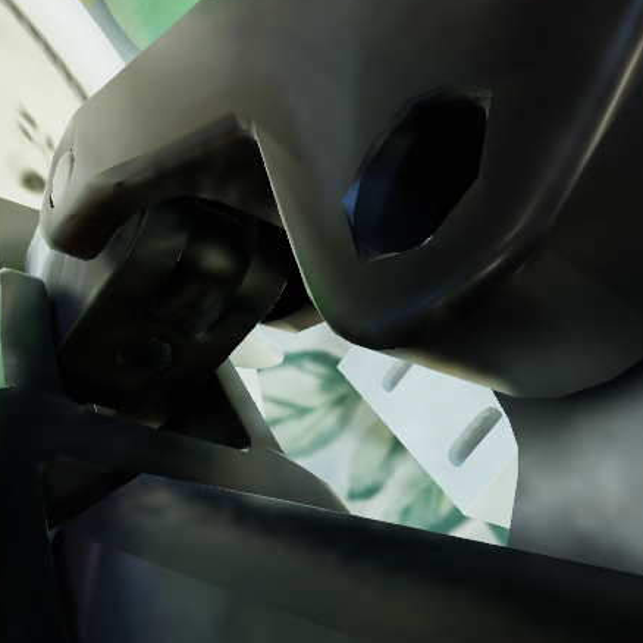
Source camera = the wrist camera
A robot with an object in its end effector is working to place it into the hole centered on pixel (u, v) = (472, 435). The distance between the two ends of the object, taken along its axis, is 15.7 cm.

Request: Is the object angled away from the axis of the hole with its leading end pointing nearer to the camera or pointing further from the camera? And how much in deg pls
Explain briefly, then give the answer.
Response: If it were straight, the object would be seen about 49° from end-on
It's seen about 64° from end-on
Its rear end leans 64 - 49 = 15° further from the camera, so its leading end points nearer to the camera
So: Nearer, 15 deg

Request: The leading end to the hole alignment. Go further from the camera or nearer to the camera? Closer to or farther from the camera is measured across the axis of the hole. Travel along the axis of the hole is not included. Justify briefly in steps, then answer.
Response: Leading end at [281, 360], hole at [472, 435]
Gap along the axis ≈ 48.4 mm
Pushed straight in, it lands at [437, 423]
Its miss has a component of 37.0 px further from the camera
Scale that way ≈ 4.02 px/mm
Offset = 37.0 / 4.02 = 9.2 mm
So: Nearer

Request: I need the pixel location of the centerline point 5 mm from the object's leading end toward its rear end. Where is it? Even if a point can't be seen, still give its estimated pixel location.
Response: [258, 352]

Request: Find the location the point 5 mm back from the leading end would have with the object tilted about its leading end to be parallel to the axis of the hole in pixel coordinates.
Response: [261, 352]
